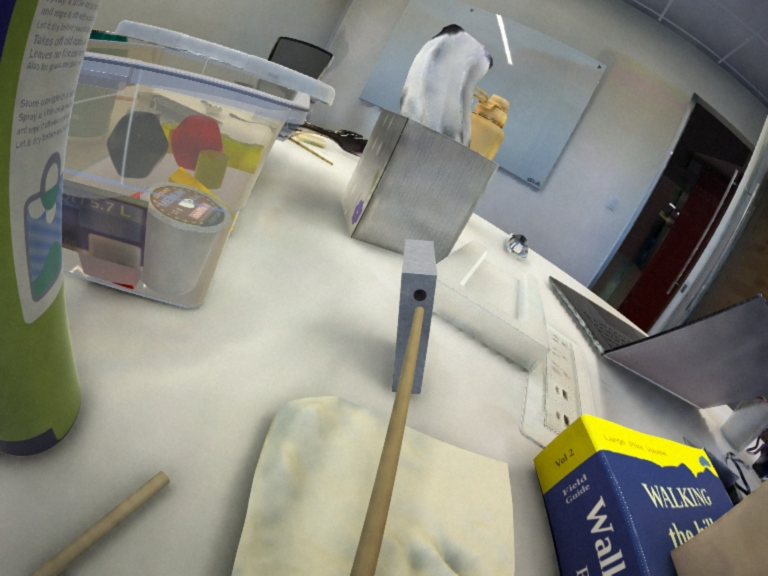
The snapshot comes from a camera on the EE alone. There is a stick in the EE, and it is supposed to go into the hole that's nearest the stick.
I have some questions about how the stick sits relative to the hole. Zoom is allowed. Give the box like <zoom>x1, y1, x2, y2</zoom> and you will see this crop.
<zoom>370, 270, 470, 370</zoom>
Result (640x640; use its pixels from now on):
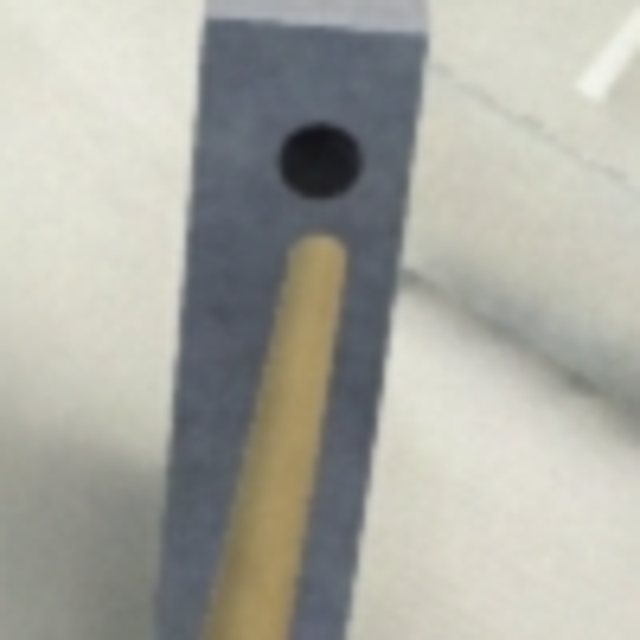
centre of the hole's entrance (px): (320, 162)
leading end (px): (318, 255)
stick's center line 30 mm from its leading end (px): (261, 558)
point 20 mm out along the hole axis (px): (319, 309)
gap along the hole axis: 10.4 mm
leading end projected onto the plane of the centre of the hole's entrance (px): (319, 182)
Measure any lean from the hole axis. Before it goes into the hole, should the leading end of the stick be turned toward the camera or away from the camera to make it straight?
away
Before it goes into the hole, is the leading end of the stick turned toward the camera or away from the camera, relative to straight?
toward
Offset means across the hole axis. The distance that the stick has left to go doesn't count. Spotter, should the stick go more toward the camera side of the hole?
Yes
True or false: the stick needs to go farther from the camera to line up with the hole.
False
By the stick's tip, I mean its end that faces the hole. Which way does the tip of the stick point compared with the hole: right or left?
Right
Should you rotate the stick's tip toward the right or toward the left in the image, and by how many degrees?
Toward the left, 5.8°
